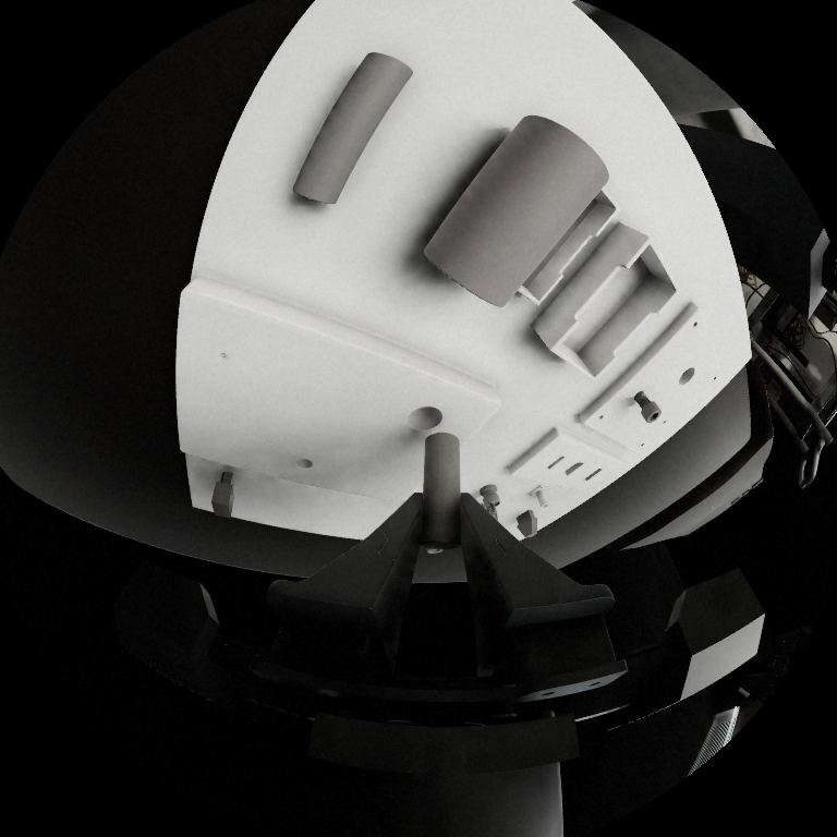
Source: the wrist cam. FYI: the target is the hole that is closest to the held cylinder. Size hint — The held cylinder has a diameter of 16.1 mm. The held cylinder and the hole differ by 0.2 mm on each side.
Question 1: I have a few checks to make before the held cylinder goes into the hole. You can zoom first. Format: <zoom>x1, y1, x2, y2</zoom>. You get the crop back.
<zoom>340, 340, 570, 570</zoom>
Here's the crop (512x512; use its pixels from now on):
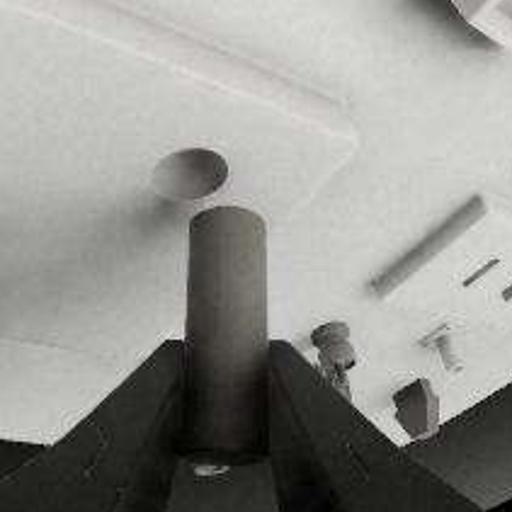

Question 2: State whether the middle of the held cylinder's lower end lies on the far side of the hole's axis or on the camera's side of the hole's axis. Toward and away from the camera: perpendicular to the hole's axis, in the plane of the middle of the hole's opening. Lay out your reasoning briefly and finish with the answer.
Leading end at [227, 224], hole at [189, 176]
Gap along the axis ≈ 12.2 mm
Pushed straight in, it lands at [217, 181]
Its miss has a component of 11.3 px away from the camera
Scale that way ≈ 2.98 px/mm
Offset = 11.3 / 2.98 = 3.8 mm
Answer: Far side

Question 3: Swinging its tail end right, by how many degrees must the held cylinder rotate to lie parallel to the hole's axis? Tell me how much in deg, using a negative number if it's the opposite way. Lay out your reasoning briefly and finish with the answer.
Leading end at [227, 224]
30 mm back along its center line: [226, 360]
If it were straight, that would be at [256, 350]
The difference has a component of 31.3 px left
At about 5.34 px/mm, that's 31.3 / 5.34 = 5.9 mm
Its tail end leans asin(5.9 / 30) = 11° that way, so its leading end points right
Answer: +11

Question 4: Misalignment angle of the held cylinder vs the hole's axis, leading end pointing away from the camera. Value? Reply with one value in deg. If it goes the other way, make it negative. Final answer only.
-6

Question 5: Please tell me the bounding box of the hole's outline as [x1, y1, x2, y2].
[151, 149, 227, 201]

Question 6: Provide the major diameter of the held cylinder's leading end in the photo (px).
76 px

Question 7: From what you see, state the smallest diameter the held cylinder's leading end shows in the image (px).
39 px

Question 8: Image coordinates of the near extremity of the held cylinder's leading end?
[223, 204]

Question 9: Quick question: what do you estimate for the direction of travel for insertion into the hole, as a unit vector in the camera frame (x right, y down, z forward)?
[-0.13, -0.74, 0.66]

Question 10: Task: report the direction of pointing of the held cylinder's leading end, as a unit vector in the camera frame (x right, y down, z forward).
[0.04, -0.82, 0.57]
